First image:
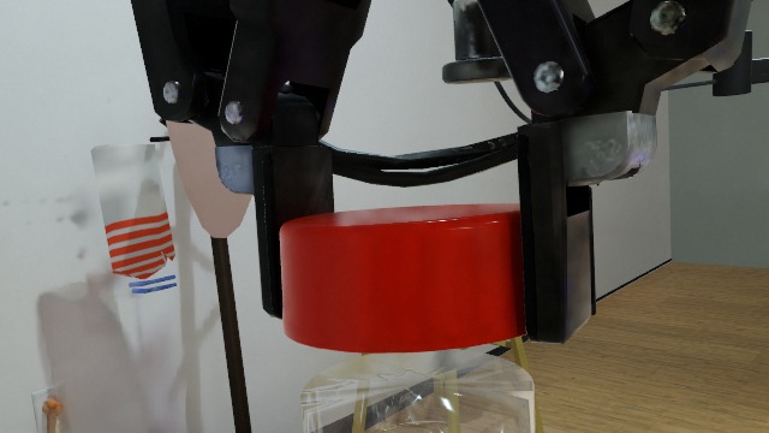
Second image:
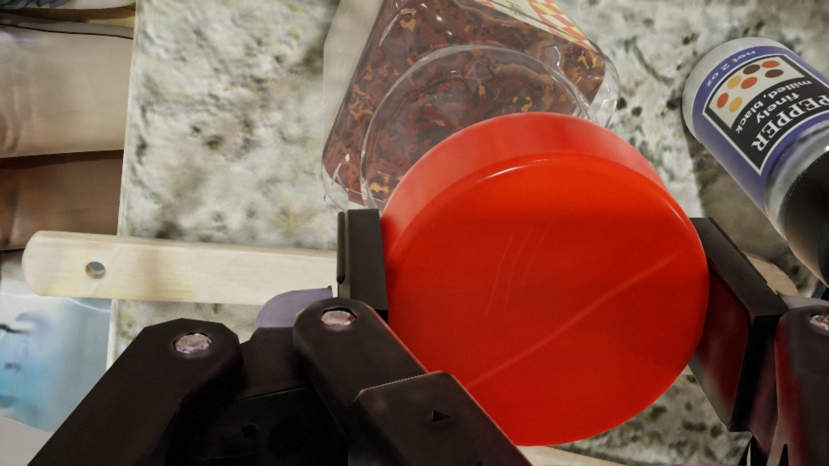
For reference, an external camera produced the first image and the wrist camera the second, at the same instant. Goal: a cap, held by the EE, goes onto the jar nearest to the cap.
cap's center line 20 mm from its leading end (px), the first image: (413, 222)
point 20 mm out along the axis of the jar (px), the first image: (409, 293)
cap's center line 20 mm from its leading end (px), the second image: (542, 310)
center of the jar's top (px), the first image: (415, 384)
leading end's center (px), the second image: (523, 256)
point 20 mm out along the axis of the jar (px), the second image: (510, 254)
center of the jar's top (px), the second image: (493, 204)
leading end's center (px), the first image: (419, 318)

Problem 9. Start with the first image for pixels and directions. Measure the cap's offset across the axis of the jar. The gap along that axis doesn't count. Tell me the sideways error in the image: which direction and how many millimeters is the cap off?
Right, 1.7 mm

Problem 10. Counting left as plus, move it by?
1.7 mm

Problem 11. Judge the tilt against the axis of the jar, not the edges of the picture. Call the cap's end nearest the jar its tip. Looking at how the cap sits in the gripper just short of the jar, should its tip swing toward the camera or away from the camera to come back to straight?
Its tip should swing 3.8° away from the camera.

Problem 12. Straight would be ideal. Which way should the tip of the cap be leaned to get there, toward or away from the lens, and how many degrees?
Away from the lens, 3.8°
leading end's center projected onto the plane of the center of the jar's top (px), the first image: (424, 391)
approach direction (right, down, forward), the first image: [0.07, 0.99, 0.13]
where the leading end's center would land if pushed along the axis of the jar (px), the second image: (509, 217)

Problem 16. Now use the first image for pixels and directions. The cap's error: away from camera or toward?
Toward the camera.

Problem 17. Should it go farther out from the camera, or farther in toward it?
Farther out from the camera, 4.2 mm.
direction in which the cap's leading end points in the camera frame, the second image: [-0.05, -0.42, 0.91]
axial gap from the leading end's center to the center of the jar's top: 15.7 mm

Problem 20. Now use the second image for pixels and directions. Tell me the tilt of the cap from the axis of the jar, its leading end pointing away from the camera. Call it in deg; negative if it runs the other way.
+3.8

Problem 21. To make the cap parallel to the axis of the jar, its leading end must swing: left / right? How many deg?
left, 0.2 degrees

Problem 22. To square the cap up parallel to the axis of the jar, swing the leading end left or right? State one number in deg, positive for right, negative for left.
-0.2
